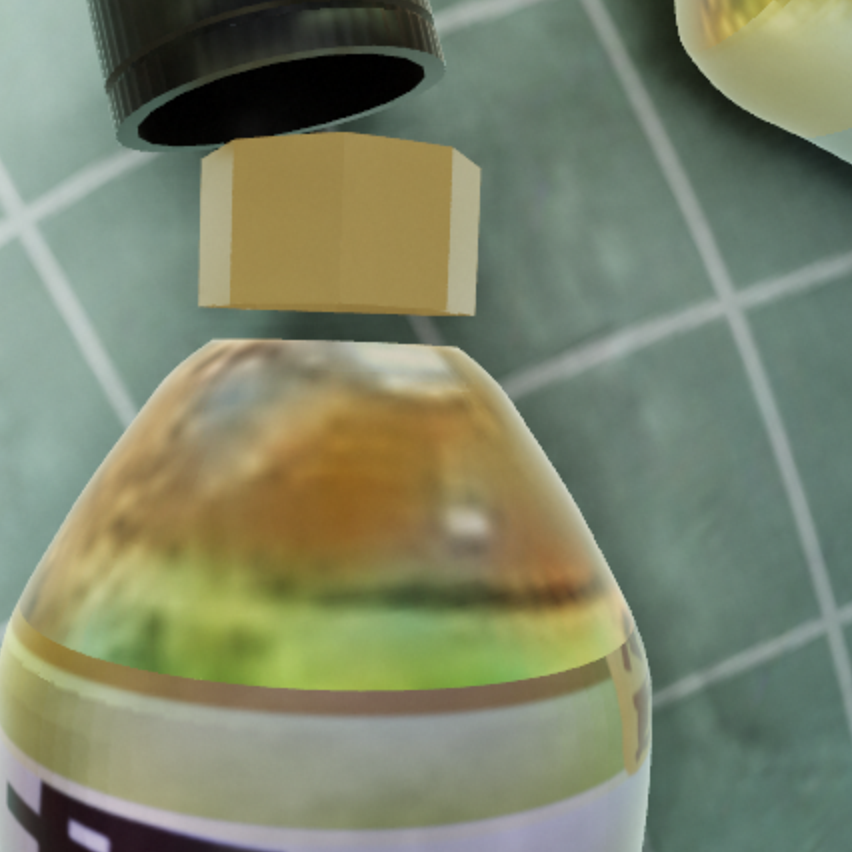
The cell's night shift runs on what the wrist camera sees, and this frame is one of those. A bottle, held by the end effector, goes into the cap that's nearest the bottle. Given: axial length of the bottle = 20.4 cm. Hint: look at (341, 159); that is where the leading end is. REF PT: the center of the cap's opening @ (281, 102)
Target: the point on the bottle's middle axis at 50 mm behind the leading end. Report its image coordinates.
(324, 667)

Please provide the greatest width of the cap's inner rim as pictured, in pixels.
292 px

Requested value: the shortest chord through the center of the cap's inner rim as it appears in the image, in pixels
70 px

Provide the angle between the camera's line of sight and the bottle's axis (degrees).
79°

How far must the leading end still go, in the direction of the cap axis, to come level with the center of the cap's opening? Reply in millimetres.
6.9 mm

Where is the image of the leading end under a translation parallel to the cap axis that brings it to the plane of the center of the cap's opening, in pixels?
(325, 93)

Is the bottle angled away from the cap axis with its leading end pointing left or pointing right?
Right

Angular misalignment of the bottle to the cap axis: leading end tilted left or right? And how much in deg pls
Right, 14°
